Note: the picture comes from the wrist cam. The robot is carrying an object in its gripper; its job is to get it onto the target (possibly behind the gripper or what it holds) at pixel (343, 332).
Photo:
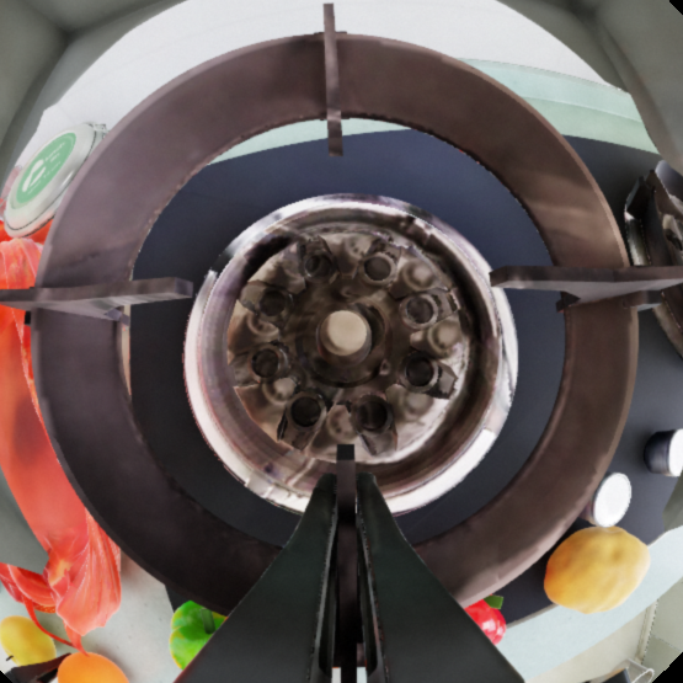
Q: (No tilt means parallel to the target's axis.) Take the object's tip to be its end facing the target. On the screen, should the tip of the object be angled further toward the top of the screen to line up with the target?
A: No
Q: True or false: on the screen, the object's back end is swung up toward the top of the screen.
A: False
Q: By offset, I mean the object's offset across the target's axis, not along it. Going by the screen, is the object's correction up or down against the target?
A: The correction is up on the screen.
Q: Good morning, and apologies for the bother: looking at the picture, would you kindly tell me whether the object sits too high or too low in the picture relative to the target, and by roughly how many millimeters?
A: Too low, by 4.4 mm
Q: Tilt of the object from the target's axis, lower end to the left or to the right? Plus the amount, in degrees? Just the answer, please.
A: Left, 1°
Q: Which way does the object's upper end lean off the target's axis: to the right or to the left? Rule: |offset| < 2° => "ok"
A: ok
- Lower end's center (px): (342, 312)
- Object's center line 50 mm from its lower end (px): (340, 271)
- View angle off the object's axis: 13°
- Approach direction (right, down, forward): [0.06, 0.25, 0.97]
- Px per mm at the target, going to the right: 1.8
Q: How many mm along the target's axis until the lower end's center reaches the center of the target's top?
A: Can't tell exactly from nearly end-on: roughly 44 to 63 mm. A look from the side would settle it.
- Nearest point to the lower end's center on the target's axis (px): (339, 302)
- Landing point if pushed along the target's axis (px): (345, 340)
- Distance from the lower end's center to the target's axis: 4.5 mm
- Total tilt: 6°
